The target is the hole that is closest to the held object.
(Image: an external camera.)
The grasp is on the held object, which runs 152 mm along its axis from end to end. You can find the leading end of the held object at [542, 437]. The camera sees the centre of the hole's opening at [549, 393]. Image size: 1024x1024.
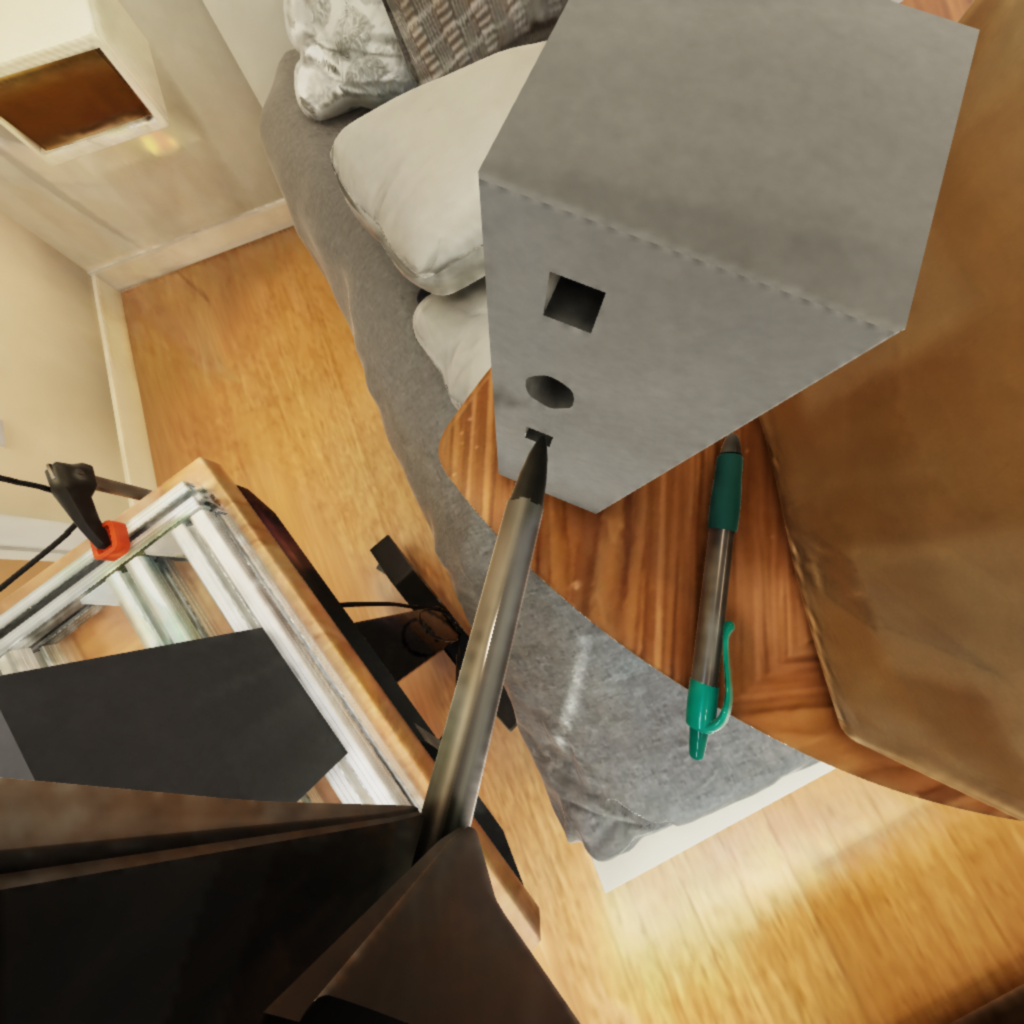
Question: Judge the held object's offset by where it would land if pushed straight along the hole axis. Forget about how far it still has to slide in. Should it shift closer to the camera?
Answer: Yes
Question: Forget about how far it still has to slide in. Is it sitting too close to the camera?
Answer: No
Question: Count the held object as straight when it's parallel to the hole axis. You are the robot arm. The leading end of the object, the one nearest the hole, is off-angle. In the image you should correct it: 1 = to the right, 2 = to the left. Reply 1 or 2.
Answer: 1
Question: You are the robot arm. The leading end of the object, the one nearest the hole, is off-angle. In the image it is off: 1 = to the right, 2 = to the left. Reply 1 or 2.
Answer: 2
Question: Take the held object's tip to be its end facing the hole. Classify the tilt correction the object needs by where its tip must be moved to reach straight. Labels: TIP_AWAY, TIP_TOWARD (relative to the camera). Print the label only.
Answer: TIP_TOWARD
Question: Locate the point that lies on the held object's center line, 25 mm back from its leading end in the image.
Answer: [518, 533]
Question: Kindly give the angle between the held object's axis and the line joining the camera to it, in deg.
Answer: 55
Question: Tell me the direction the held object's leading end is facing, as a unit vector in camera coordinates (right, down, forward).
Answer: [0.24, -0.90, 0.37]
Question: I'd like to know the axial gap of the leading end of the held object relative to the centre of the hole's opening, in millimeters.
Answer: 6.7
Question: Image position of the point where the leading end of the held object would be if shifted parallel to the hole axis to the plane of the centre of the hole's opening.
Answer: [553, 413]
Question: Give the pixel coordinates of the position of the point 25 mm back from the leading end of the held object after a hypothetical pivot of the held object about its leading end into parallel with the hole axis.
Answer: [502, 532]
